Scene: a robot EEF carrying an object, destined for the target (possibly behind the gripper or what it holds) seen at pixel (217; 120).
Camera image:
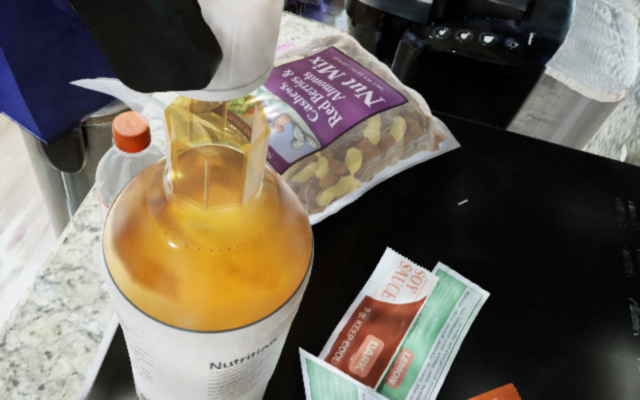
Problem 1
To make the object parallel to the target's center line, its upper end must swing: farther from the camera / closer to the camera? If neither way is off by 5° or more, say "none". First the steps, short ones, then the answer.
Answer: Lower end at [208, 50]
10 mm back along its center line: [210, 16]
If it were straight, that would be at [209, 14]
The difference has a component of 1.3 px closer to the camera
At about 2.96 px/mm, that's 1.3 / 2.96 = 0.4 mm
Its upper end leans asin(0.4 / 10) = 2° that way, so its lower end points farther from the camera
=> none
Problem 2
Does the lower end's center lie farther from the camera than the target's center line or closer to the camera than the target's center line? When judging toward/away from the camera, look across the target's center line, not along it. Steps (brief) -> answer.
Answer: Lower end at [208, 50], target at [217, 120]
Gap along the axis ≈ 13.7 mm
Pushed straight on, it lands at [207, 93]
Its miss has a component of 25.3 px farther from the camera
Scale that way ≈ 2.98 px/mm
Offset = 25.3 / 2.98 = 8.5 mm
=> Farther
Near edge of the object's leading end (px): [205, 101]
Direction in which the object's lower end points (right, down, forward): [-0.20, 0.54, 0.82]
